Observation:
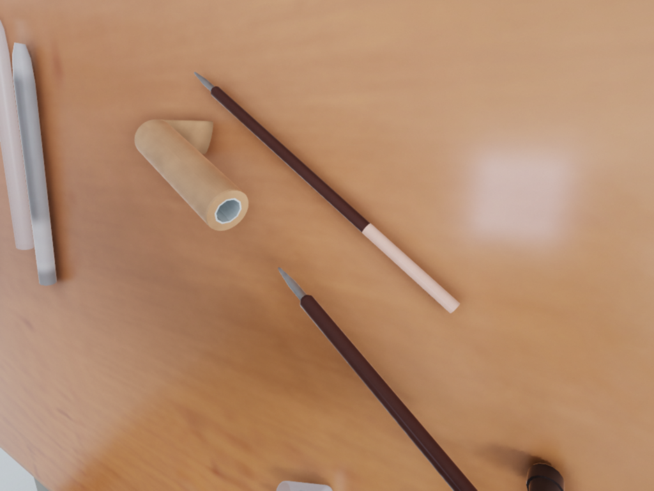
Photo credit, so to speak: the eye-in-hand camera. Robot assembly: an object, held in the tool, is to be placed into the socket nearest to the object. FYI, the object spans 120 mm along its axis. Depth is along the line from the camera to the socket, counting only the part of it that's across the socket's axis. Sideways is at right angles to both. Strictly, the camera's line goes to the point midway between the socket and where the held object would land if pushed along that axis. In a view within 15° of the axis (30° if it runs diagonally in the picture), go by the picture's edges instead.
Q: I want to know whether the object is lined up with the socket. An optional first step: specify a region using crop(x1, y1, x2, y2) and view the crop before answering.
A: crop(150, 180, 360, 390)
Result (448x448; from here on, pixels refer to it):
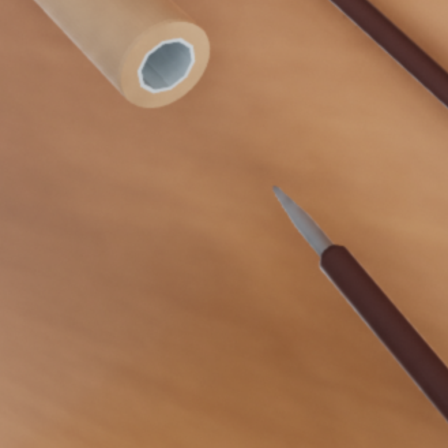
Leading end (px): (273, 185)
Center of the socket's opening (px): (167, 65)
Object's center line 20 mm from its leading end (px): (375, 308)
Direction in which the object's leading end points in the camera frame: [-0.64, -0.69, 0.35]

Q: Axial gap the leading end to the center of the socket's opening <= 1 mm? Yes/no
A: No
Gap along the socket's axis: 19.3 mm
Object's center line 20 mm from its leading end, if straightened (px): (380, 293)

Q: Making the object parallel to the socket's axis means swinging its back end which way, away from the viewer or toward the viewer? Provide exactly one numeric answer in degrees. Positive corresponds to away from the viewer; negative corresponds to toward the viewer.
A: -8.7

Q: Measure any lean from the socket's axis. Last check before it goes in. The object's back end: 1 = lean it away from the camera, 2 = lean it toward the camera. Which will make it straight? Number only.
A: 2

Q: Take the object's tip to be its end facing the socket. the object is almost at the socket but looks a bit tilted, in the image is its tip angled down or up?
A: its tip is angled up.

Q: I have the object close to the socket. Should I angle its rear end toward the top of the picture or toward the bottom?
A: Top

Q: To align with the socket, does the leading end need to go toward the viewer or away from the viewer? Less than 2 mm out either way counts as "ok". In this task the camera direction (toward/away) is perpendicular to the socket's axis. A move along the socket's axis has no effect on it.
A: Toward

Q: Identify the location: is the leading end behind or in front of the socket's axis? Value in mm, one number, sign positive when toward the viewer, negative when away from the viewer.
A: -7.4

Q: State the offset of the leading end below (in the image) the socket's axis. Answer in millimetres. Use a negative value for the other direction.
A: 1.2
